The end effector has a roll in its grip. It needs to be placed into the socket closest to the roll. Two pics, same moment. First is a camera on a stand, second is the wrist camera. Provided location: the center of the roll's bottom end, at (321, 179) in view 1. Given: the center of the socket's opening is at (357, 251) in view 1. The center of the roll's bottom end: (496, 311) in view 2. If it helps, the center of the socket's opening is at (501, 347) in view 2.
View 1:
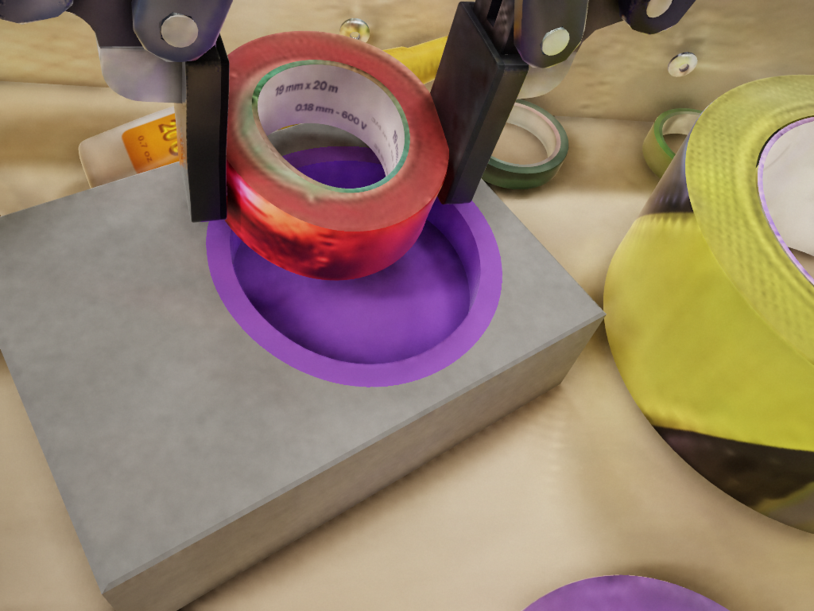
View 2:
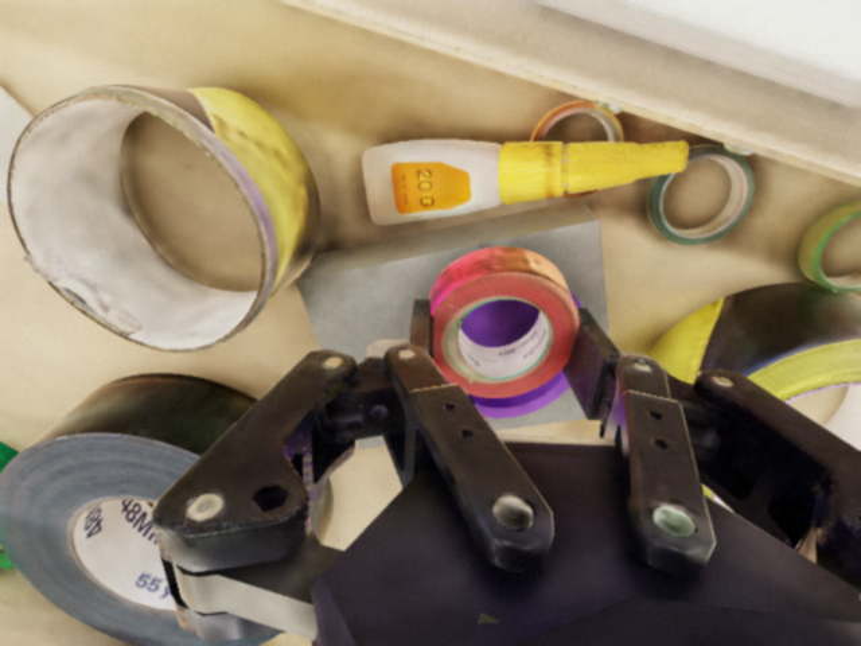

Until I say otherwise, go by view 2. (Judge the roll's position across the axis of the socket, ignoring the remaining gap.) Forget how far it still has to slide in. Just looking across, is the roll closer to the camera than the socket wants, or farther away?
closer

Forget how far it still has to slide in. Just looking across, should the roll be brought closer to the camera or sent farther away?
farther away

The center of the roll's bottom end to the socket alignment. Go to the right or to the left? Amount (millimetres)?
0.3 mm right

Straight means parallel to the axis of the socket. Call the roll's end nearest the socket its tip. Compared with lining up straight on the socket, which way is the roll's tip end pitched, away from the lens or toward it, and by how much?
Toward the lens, 9°

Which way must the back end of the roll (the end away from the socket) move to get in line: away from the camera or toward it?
Toward it
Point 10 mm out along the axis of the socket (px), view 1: (362, 220)
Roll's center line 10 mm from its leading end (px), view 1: (328, 150)
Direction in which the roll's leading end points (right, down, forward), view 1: [-0.26, 0.46, 0.85]
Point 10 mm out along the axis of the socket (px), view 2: (503, 361)
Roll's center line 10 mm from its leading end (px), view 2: (500, 328)
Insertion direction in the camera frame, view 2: [0.07, -0.45, 0.89]
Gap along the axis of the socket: 5.3 mm
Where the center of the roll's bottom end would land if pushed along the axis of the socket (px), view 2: (496, 305)
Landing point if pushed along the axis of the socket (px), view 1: (320, 196)
